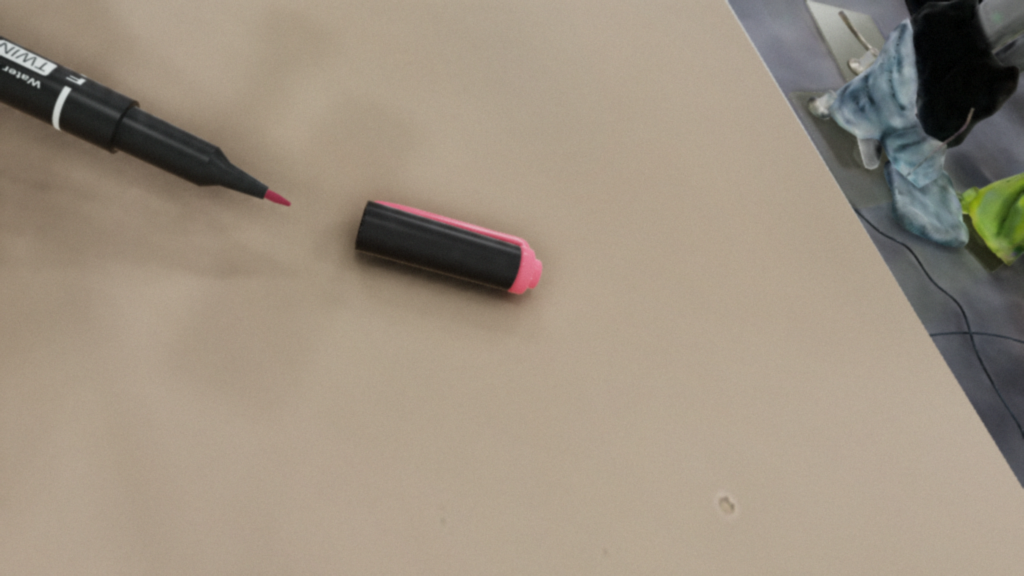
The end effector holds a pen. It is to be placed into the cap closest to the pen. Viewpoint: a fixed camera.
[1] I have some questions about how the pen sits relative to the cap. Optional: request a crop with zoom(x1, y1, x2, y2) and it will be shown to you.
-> zoom(100, 50, 380, 330)
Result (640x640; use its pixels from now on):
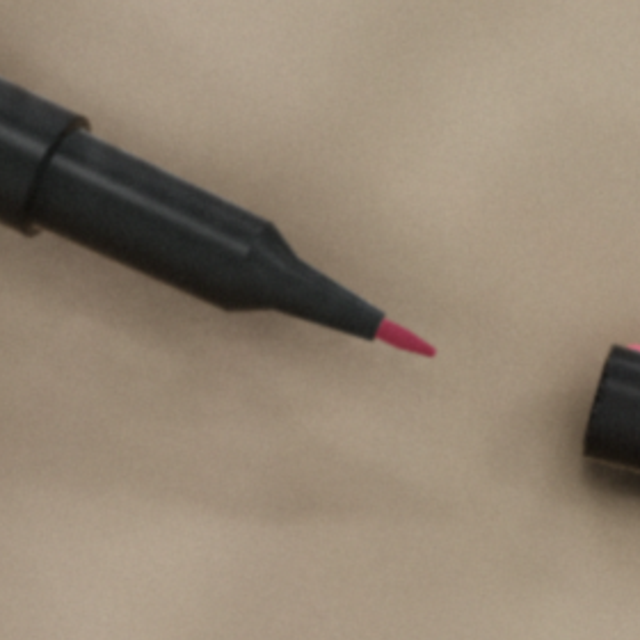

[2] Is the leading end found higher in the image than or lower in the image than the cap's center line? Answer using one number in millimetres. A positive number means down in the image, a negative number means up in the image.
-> 0

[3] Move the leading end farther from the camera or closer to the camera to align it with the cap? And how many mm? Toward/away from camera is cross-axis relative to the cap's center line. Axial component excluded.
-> Hard to tell from this view: probably between 1 mm closer and 21 mm farther. I'd look again from closer, or from another side.

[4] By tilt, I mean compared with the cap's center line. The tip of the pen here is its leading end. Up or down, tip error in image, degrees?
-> Down 10°

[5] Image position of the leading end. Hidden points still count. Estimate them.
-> [436, 354]

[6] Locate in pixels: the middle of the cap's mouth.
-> [596, 399]

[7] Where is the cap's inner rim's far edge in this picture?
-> [594, 399]

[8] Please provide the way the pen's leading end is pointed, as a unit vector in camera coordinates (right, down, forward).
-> [0.87, 0.41, 0.28]

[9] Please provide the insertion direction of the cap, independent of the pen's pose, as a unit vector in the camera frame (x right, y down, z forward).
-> [0.93, 0.26, 0.27]

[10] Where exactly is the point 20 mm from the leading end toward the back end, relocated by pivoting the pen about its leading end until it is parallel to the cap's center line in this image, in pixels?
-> [185, 283]

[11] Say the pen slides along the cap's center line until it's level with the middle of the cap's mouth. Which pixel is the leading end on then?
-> [597, 400]
